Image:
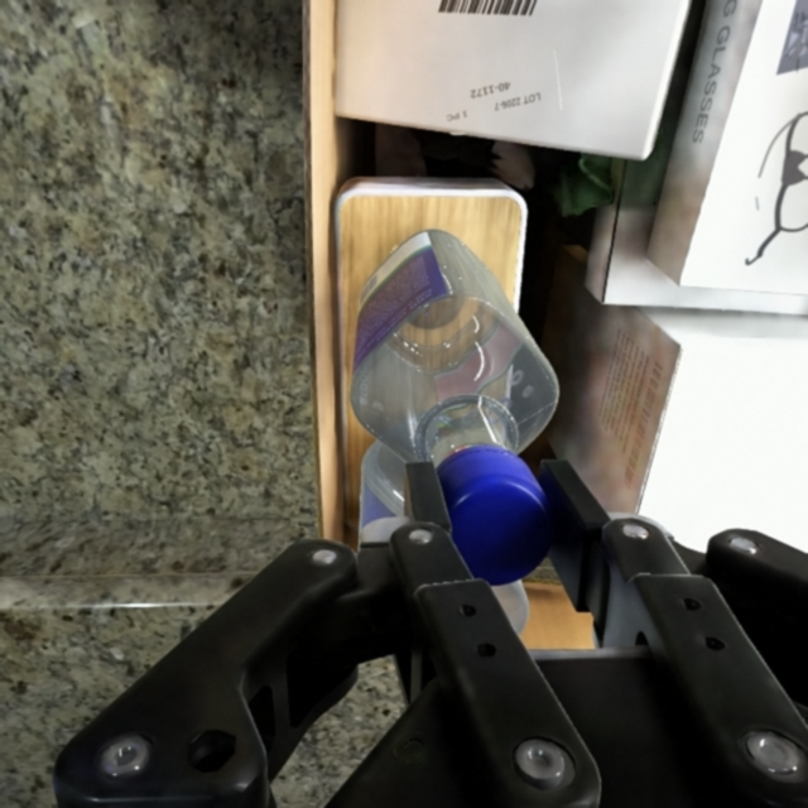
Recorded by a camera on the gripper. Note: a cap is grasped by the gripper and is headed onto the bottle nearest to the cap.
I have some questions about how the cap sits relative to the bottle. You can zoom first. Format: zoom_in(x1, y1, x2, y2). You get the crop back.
zoom_in(370, 370, 580, 580)
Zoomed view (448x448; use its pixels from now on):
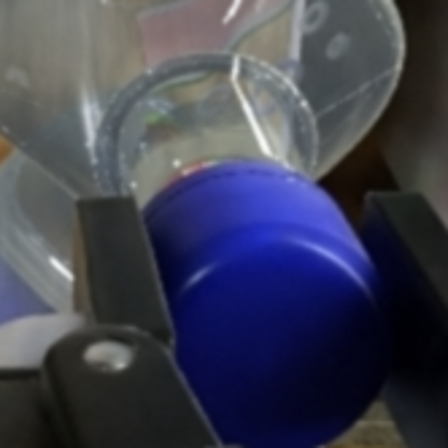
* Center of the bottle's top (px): (224, 231)
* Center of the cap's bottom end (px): (236, 273)
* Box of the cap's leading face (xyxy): [116, 159, 354, 380]
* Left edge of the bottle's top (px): (130, 253)
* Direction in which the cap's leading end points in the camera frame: [-0.06, -0.29, 0.96]
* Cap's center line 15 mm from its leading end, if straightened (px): (254, 345)
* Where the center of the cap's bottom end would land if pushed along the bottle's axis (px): (228, 241)

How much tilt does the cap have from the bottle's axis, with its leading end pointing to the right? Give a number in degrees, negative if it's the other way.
-3.7

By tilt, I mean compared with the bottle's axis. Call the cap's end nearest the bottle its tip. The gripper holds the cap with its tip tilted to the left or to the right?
The tip is tilted to the left.

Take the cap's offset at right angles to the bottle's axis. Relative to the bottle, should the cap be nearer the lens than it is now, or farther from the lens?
Nearer

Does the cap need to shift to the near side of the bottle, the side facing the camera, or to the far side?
near

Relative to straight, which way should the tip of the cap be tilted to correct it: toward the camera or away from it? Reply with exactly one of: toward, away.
toward

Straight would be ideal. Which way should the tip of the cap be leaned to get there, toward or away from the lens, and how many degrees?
Toward the lens, 8.8°
